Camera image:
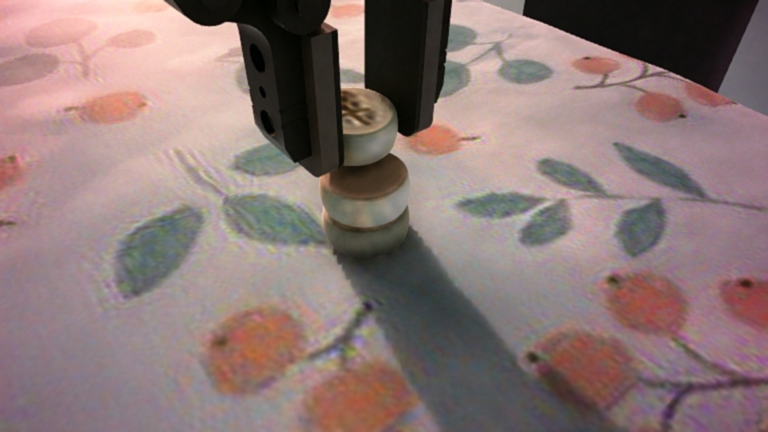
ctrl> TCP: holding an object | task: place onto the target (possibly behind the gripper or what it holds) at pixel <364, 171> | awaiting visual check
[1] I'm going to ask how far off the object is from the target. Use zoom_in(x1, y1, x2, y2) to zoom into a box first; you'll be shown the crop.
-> zoom_in(270, 40, 490, 260)
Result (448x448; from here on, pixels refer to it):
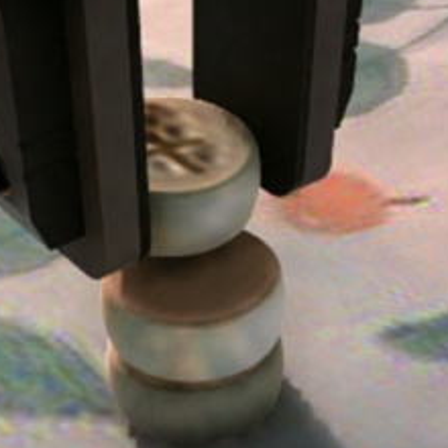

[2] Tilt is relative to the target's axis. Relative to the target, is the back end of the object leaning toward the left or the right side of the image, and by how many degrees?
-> Toward the right side, 4 degrees

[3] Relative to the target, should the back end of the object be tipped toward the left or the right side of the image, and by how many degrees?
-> Toward the left side, 4 degrees

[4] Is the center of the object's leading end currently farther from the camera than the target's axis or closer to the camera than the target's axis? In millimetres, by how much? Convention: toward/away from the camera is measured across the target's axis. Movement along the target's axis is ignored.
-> 10 mm farther

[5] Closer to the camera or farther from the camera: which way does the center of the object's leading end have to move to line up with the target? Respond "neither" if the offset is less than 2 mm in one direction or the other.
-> Closer

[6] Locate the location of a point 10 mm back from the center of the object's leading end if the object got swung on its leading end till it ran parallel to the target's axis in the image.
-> (162, 139)

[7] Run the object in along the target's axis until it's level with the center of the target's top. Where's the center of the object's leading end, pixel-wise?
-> (167, 223)

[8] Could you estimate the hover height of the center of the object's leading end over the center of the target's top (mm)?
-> 3

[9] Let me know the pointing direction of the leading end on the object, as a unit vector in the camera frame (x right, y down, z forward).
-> [-0.06, 0.70, 0.71]

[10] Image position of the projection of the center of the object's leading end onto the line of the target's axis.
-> (191, 248)

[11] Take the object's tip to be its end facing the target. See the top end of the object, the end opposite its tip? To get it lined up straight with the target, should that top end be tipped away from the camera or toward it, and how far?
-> Away from the camera, 4 degrees.

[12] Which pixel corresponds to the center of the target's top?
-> (192, 268)

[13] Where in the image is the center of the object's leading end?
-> (166, 204)
